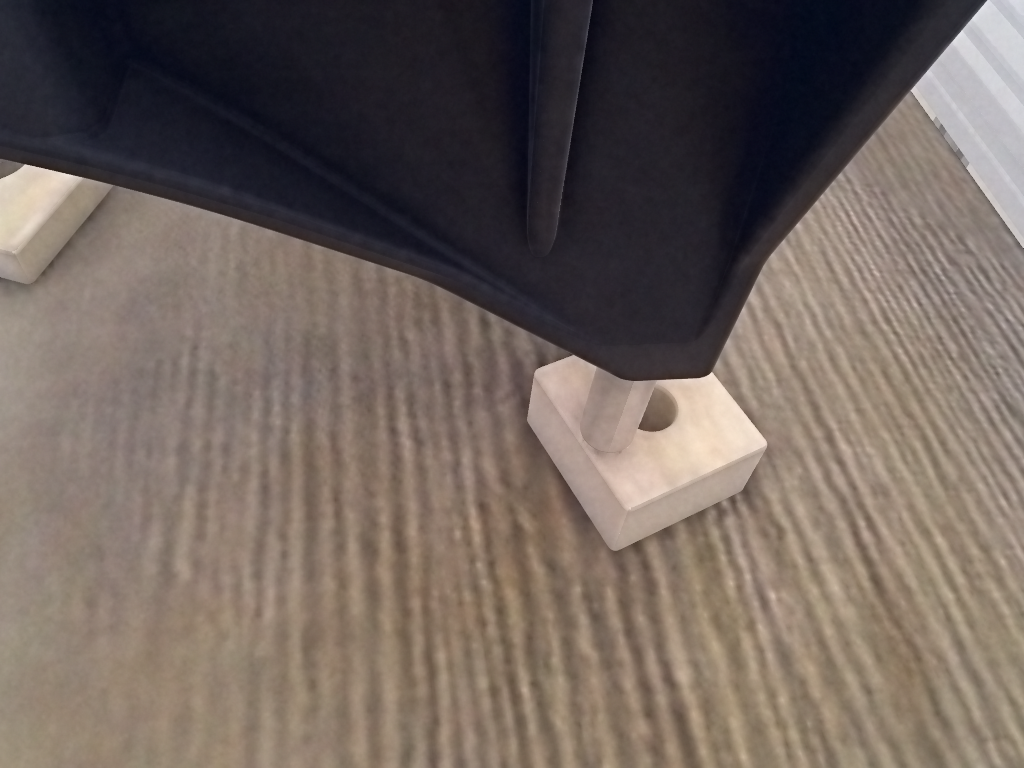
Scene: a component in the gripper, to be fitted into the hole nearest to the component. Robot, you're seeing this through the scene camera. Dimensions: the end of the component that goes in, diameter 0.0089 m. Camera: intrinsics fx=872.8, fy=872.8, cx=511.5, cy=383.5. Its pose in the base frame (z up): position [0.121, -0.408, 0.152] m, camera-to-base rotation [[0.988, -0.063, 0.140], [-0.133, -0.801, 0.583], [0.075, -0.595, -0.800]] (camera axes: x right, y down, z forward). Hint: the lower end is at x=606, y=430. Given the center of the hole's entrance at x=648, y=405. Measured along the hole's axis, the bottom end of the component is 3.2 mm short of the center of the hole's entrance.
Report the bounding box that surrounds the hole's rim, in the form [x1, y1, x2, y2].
[619, 381, 677, 429]

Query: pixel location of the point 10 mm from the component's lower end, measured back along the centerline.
x=618, y=395

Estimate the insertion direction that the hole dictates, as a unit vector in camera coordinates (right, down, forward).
[-0.08, 0.60, 0.80]

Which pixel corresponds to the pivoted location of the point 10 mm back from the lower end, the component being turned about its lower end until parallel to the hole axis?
x=617, y=393

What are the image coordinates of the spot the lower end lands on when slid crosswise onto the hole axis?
x=652, y=394

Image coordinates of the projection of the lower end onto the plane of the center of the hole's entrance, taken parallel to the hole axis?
x=603, y=441

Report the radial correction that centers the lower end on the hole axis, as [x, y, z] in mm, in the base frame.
[9.1, 6.4, 0.0]

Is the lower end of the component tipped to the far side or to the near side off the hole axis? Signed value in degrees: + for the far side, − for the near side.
1

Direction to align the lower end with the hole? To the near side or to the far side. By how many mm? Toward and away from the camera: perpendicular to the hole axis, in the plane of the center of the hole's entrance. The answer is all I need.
Far side, 9.8 mm

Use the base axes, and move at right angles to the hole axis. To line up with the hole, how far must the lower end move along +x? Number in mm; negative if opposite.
9.1

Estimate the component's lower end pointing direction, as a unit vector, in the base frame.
[-0.01, 0.03, -1.00]

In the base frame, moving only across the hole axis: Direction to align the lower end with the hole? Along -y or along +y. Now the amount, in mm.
+y, 6.4 mm

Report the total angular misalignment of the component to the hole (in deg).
2°
